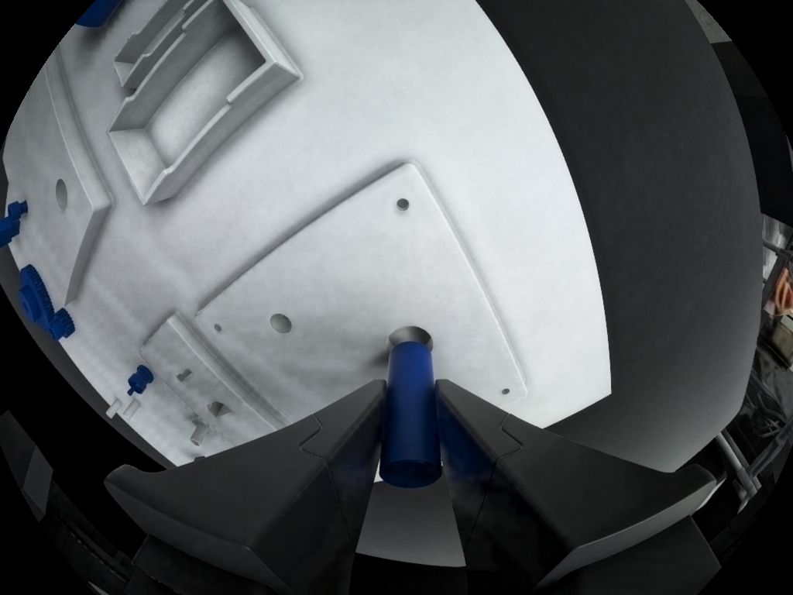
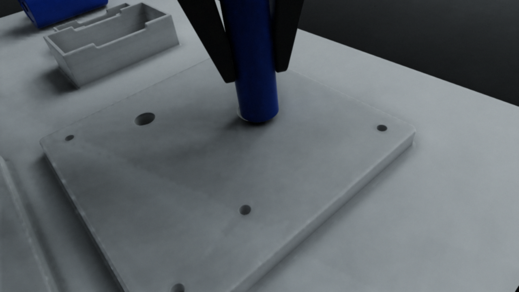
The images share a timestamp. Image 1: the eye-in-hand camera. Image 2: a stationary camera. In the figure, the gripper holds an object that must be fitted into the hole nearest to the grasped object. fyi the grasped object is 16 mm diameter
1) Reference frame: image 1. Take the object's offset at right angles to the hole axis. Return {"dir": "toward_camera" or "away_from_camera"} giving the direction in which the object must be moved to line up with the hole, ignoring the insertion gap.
{"dir": "toward_camera"}
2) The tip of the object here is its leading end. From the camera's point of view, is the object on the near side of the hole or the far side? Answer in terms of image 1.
The far side.
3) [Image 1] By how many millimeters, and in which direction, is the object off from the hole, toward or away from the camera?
4 mm away from the camera
